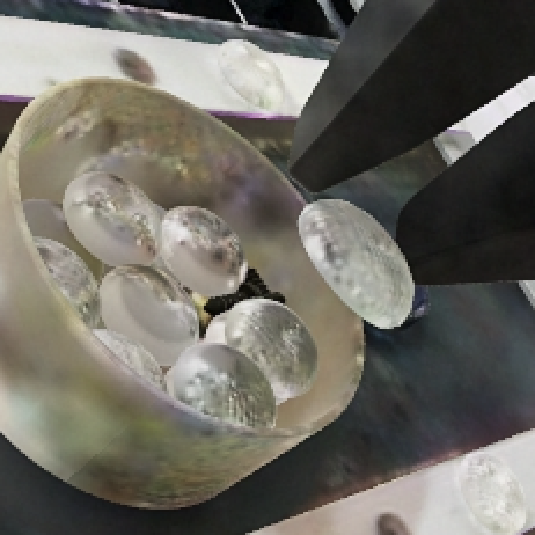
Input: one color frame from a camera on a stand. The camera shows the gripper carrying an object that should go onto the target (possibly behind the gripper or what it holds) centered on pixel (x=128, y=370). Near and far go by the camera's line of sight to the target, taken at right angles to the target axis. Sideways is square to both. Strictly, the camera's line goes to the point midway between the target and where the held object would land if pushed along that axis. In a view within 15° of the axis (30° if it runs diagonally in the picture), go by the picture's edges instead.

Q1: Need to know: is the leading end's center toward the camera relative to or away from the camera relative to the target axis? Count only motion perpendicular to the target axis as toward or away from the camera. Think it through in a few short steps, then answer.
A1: Leading end at (348, 269), target at (128, 370)
Gap along the axis ≈ 28.0 mm
Pushed straight on, it lands at (195, 405)
Its miss has a component of 25.1 px away from the camera
Scale that way ≈ 5.31 px/mm
Offset = 25.1 / 5.31 = 4.7 mm
=> away
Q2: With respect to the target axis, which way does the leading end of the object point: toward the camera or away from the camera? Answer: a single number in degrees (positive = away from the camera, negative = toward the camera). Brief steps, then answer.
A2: If it were straight, the object would be seen about 61° from end-on
It's seen about 72° from end-on
Its back end leans 72 - 61 = 11° away from the camera, so its leading end points toward the camera
=> -11
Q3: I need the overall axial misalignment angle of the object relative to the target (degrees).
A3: 11°
